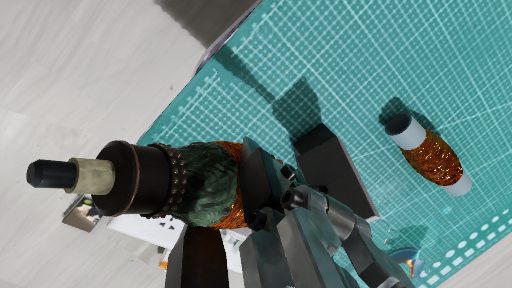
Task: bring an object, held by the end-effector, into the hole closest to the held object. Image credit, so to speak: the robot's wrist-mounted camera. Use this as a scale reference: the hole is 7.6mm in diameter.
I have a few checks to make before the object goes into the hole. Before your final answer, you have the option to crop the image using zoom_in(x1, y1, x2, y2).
zoom_in(260, 150, 360, 250)
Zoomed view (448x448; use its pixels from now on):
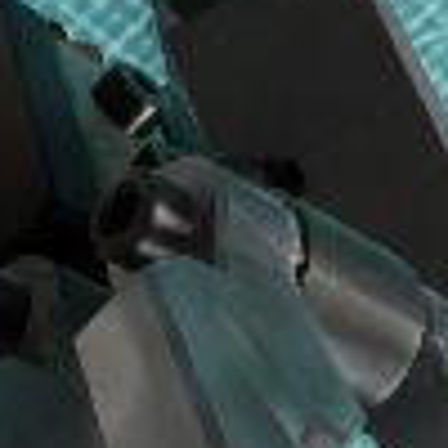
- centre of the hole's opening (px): (278, 178)
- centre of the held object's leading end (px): (248, 177)
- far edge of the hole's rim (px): (256, 169)
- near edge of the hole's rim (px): (301, 187)
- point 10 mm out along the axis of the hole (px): (257, 169)
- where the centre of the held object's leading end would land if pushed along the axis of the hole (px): (254, 179)
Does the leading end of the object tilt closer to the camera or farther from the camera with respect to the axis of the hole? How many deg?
Hard to tell from this view: probably between 57.0° closer and 16.0° farther. I'd look again from closer, or from another side.
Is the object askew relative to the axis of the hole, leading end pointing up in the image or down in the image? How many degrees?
Unclear from this view: somewhere between 63.0° up and 10.0° down. A closer look or another angle would help.
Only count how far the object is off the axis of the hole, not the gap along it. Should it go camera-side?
Yes.
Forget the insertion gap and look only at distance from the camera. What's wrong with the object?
Too far from the camera.
